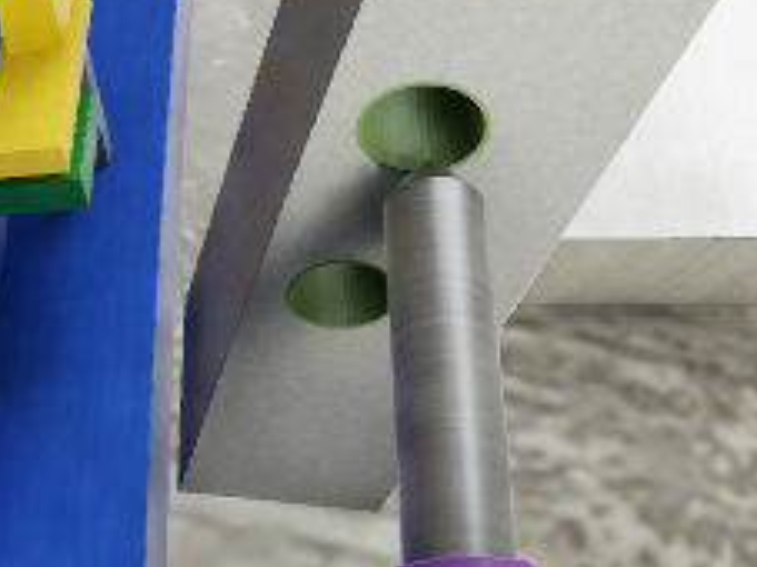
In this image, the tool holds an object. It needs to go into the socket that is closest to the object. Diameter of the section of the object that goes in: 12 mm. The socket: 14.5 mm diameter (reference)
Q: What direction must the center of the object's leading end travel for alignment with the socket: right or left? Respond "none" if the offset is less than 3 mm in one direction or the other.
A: none
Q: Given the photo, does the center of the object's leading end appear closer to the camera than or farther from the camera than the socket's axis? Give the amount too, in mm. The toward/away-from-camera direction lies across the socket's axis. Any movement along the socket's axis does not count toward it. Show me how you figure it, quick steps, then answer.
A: Leading end at [430, 164], socket at [423, 129]
Gap along the axis ≈ 0.4 mm
Pushed straight in, it lands at [430, 161]
Its miss has a component of 32.9 px farther from the camera
Scale that way ≈ 5.73 px/mm
Offset = 32.9 / 5.73 = 5.7 mm
Answer: Farther, 5.7 mm
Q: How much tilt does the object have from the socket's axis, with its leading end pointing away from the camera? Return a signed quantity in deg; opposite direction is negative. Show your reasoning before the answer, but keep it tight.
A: If it were straight, the object would be seen about 47° from end-on
It's seen about 53° from end-on
Its back end leans 53 - 47 = 6° farther from the camera, so its leading end points closer to the camera
Answer: -6
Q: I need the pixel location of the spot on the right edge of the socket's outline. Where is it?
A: [485, 124]
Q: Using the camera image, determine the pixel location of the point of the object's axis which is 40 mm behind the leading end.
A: [453, 466]
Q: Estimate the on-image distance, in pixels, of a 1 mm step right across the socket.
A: 8.6
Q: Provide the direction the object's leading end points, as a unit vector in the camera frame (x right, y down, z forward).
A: [-0.04, -0.95, 0.31]
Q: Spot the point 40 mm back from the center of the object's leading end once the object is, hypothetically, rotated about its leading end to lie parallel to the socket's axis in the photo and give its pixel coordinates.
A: [456, 448]
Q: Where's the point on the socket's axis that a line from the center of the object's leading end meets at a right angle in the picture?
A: [423, 131]
